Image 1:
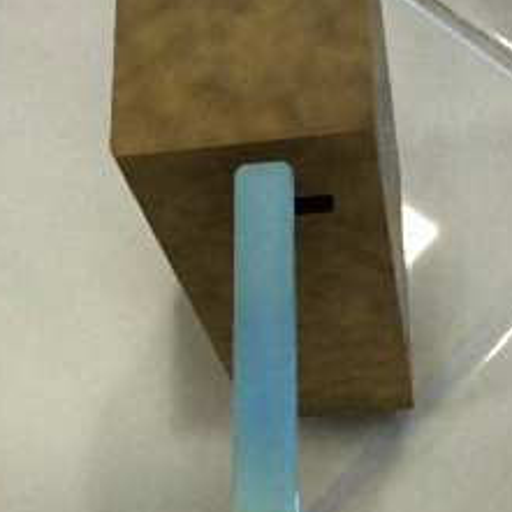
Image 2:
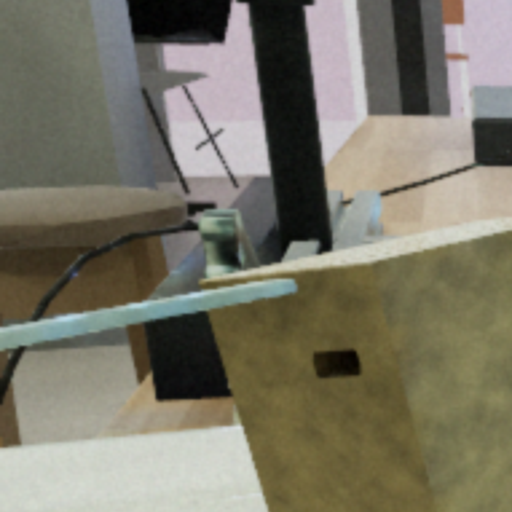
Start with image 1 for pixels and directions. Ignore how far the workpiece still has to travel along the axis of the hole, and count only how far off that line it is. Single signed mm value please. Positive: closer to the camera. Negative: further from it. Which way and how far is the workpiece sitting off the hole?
7.4
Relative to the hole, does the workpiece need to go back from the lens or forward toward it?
Back from the lens, 7.4 mm.
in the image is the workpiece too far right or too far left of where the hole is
too far left
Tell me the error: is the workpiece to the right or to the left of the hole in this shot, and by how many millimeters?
To the left, 3.3 millimeters
